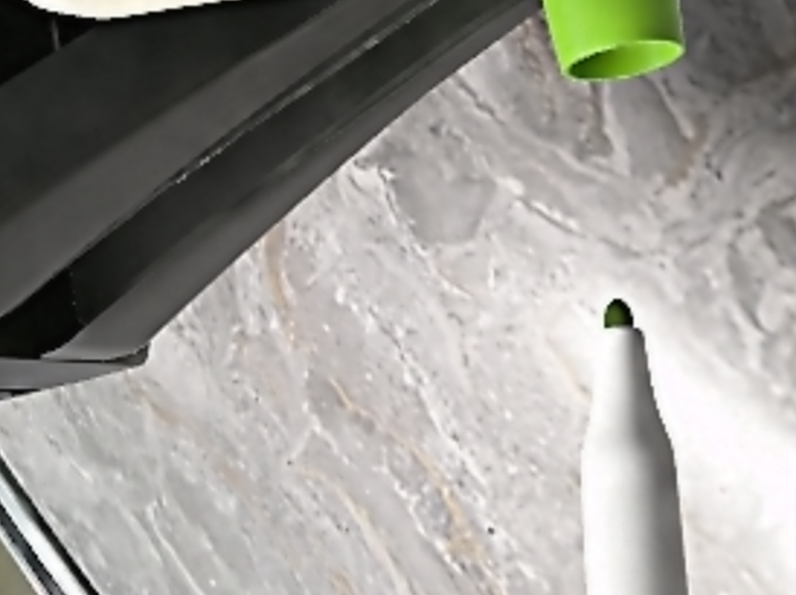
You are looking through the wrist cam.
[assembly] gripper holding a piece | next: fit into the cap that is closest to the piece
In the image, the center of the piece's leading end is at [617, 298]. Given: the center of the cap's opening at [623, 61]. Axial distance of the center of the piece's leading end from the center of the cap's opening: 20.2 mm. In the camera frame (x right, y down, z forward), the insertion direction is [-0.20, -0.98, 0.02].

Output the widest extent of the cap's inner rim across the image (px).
110 px

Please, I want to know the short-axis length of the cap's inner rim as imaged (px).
30 px

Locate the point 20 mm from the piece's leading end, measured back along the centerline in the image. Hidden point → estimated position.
[633, 536]

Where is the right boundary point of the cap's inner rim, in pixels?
[678, 51]

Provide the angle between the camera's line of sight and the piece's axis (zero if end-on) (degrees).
81 degrees

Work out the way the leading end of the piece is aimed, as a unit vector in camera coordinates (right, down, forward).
[-0.07, -0.99, 0.10]

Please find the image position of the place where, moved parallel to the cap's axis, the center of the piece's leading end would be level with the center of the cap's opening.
[571, 71]

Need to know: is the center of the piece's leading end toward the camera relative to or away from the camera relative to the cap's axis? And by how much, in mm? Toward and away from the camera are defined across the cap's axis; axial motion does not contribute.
0 mm

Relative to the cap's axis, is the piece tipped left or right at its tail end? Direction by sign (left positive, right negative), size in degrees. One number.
7

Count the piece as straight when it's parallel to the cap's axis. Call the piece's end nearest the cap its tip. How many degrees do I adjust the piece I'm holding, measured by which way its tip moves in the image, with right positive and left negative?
-7°

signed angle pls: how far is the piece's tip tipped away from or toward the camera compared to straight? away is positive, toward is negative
+4°

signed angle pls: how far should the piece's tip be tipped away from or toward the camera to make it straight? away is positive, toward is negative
-4°
